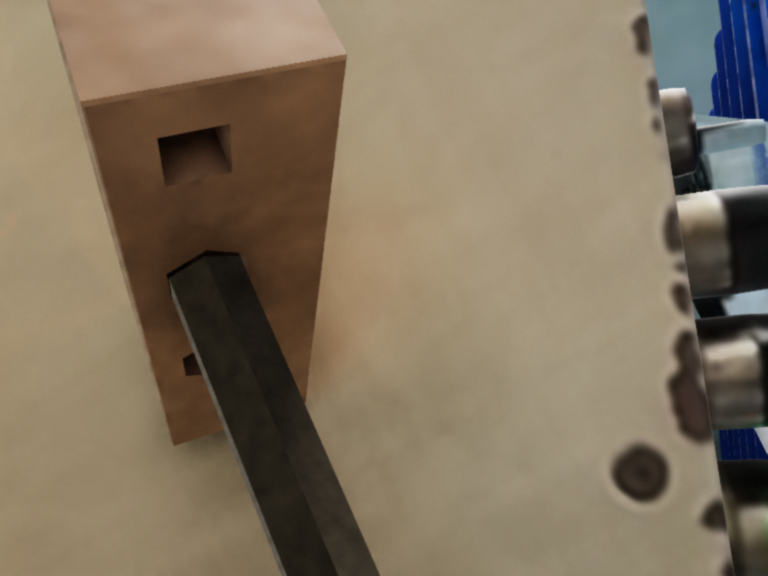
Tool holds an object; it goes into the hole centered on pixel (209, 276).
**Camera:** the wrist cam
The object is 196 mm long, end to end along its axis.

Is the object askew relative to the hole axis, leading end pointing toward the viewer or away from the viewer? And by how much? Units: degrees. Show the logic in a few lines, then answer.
If it were straight, the object would be seen about 57° from end-on
It's seen about 64° from end-on
Its rear end leans 64 - 57 = 7° away from the viewer, so its leading end points toward the viewer
Final answer: 7 deg toward

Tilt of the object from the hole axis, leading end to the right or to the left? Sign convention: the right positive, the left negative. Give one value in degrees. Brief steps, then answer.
Leading end at (205, 276)
30 mm back along its center line: (299, 503)
If it were straight, that would be at (285, 501)
The difference has a component of 13.0 px to the right
At about 9.47 px/mm, that's 13.0 / 9.47 = 1.4 mm
Its rear end leans asin(1.4 / 30) = 3° that way, so its leading end points to the left
Final answer: -3

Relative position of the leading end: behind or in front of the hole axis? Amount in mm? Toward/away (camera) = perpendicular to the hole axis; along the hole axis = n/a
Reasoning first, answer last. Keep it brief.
Leading end at (205, 276), hole at (209, 276)
Gap along the axis ≈ 5.9 mm
Pushed straight in, it lands at (192, 239)
Its miss has a component of 40.1 px toward the viewer
Scale that way ≈ 4.26 px/mm
Offset = 40.1 / 4.26 = 9.4 mm
Final answer: 9.4 mm in front
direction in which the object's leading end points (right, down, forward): [-0.43, -0.84, 0.34]
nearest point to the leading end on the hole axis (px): (221, 311)
